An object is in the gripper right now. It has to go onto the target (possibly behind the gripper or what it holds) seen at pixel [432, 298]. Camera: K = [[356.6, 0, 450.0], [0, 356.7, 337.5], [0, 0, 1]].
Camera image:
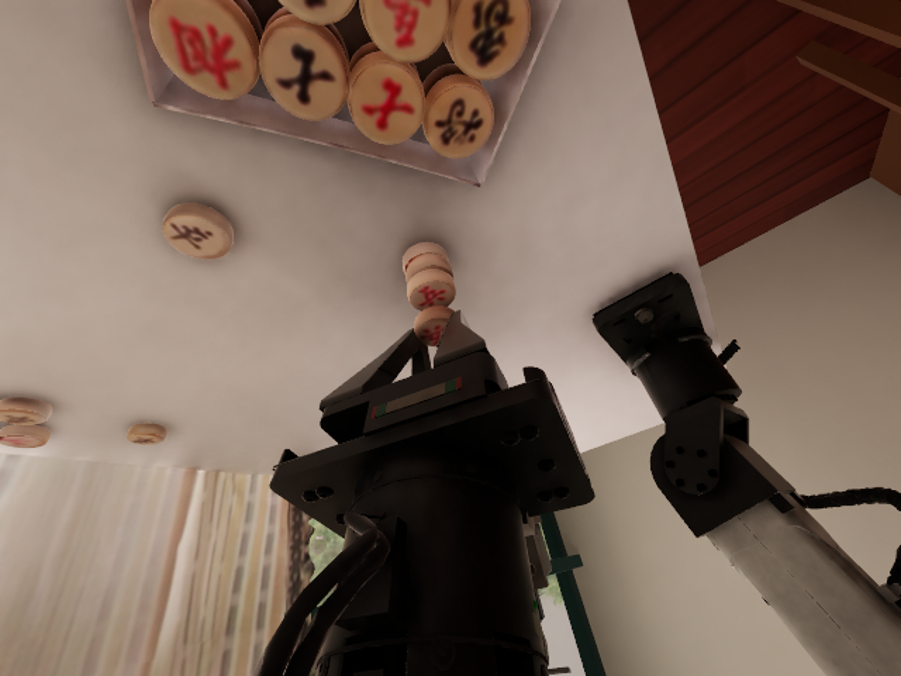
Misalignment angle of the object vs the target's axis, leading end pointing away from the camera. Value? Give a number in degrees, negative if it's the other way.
4.6
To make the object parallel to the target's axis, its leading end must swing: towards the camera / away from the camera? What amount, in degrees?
towards, 4.6°
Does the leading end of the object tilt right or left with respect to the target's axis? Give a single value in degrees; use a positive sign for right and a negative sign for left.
3.2
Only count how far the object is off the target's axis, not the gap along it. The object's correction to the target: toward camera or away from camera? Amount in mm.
Toward camera, 17.1 mm.
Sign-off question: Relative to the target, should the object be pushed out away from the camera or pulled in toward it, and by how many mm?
In toward the camera, 17.1 mm
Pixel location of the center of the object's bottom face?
x=436, y=320
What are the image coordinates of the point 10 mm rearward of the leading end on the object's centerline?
x=438, y=333
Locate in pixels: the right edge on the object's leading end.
x=459, y=316
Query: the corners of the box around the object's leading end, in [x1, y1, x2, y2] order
[414, 304, 459, 335]
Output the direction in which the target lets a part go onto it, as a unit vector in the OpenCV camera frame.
[-0.18, -0.80, 0.56]
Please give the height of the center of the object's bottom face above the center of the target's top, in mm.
2.3 mm
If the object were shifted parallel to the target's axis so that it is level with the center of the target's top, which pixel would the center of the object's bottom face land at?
x=436, y=317
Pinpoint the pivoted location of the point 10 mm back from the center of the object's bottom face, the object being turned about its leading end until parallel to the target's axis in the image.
x=439, y=334
